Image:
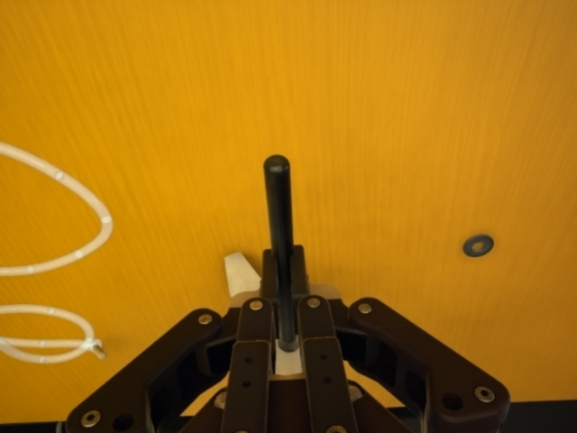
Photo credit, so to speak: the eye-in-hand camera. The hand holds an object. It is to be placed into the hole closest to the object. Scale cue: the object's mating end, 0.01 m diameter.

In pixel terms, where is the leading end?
(288, 337)
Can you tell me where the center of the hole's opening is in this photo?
(289, 342)
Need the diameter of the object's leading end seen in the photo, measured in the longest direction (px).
17
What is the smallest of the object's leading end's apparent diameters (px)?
15
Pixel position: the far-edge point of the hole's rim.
(288, 332)
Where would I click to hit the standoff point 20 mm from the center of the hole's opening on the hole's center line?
(288, 320)
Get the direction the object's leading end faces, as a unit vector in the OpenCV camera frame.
[0.04, 0.71, 0.70]
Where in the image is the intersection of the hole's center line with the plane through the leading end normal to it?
(289, 339)
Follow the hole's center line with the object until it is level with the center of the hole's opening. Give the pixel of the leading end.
(288, 339)
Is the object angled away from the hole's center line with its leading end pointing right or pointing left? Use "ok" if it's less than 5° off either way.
ok
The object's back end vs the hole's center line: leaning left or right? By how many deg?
1° left
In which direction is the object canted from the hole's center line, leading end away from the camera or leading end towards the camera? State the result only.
Away
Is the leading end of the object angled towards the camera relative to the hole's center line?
No
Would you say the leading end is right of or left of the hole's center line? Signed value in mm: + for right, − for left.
0
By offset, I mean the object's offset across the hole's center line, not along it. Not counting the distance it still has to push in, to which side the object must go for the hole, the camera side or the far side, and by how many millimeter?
To the camera side, 2 mm.
